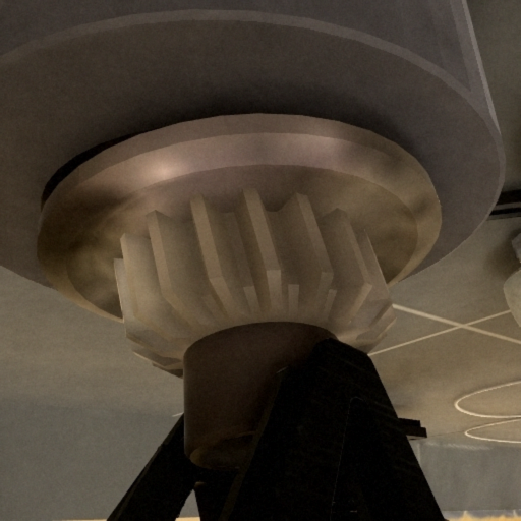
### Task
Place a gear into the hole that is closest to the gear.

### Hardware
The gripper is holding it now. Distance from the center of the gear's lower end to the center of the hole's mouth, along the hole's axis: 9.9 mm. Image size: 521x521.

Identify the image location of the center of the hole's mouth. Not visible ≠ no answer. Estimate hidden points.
[223, 229]
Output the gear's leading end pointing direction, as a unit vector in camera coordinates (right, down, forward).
[-0.11, -0.87, 0.48]
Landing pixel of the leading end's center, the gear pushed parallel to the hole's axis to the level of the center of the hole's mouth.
[241, 197]
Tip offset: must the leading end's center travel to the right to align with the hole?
no
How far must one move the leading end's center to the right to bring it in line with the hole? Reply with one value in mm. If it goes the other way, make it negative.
-4.3
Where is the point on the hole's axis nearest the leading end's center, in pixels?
[223, 265]
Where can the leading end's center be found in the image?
[242, 236]
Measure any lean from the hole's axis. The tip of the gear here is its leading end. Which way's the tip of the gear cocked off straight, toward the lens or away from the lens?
Away
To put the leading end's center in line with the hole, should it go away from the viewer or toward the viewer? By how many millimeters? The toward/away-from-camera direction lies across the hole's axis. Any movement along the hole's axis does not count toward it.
away, 14.9 mm
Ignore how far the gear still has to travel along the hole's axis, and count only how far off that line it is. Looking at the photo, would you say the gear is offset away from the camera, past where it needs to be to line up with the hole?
No
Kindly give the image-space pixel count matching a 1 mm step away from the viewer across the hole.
1.9
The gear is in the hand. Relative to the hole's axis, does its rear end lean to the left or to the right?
right
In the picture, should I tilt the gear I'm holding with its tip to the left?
No
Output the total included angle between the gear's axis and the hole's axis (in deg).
6.2°
